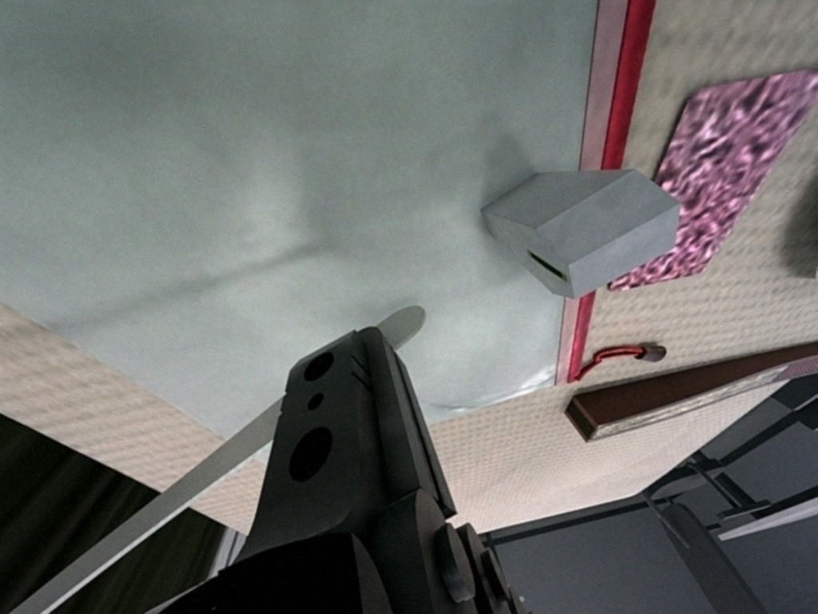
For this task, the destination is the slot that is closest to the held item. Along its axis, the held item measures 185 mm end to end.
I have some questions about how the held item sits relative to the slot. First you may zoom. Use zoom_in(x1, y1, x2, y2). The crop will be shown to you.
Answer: zoom_in(370, 130, 590, 350)
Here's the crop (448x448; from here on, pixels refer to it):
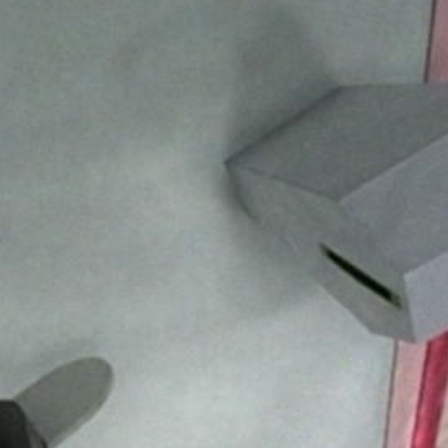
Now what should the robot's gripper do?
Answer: Tilt the held item's tail end 8° toward the top of the picture and 20° away from the viewer, pivoting on its leading end. Move the held item 6.4 mm toward the bottom of the picture and 5.2 mm away from the viewer. Then slide it straight in.
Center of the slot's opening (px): (356, 274)
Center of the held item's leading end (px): (108, 364)
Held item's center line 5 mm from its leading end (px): (80, 385)
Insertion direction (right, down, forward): [0.84, -0.51, -0.19]
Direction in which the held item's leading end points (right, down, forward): [0.79, -0.59, 0.17]
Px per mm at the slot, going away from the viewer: 2.8
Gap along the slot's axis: 35.1 mm
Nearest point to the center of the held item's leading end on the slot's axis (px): (135, 400)
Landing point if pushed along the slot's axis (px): (343, 225)
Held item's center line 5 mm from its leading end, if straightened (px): (78, 382)
